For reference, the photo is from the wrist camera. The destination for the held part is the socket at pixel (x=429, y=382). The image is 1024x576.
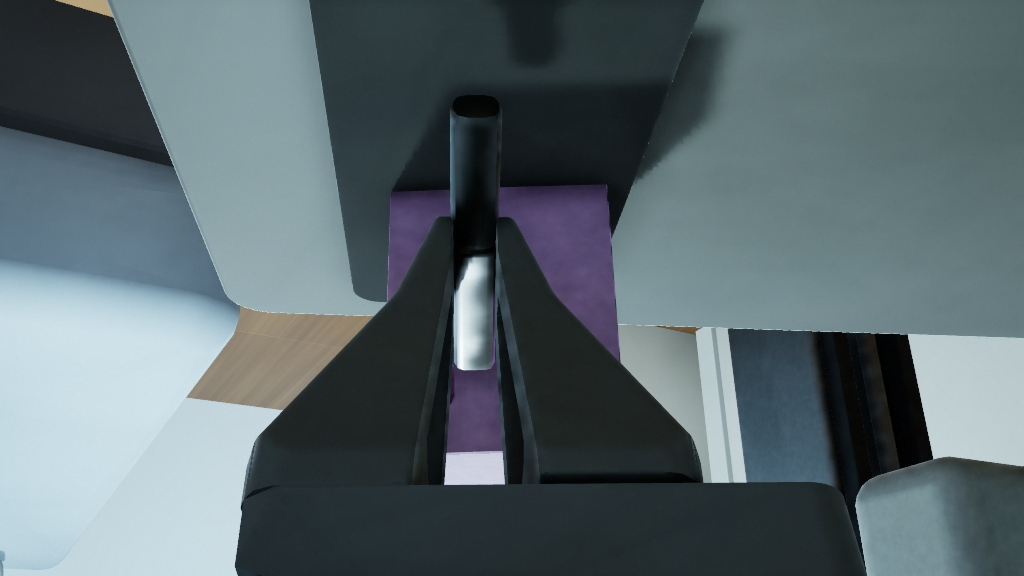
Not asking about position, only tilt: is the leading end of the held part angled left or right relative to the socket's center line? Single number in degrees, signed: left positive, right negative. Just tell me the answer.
11

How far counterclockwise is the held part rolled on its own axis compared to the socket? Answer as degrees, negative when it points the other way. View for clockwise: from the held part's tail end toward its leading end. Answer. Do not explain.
2

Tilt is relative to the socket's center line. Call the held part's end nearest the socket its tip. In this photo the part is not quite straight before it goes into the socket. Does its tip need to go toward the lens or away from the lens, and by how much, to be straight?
Away from the lens, 23°

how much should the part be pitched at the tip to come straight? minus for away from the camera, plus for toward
-23°

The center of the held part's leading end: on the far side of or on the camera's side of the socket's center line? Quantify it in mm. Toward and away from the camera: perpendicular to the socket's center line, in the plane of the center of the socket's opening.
camera's side, 4.4 mm
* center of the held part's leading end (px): [474, 357]
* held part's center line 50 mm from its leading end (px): [475, 158]
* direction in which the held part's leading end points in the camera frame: [-0.03, 0.76, 0.65]

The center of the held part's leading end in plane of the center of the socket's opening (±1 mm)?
no
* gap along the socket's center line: 19.1 mm
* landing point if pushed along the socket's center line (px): [480, 385]
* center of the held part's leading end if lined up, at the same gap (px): [418, 353]
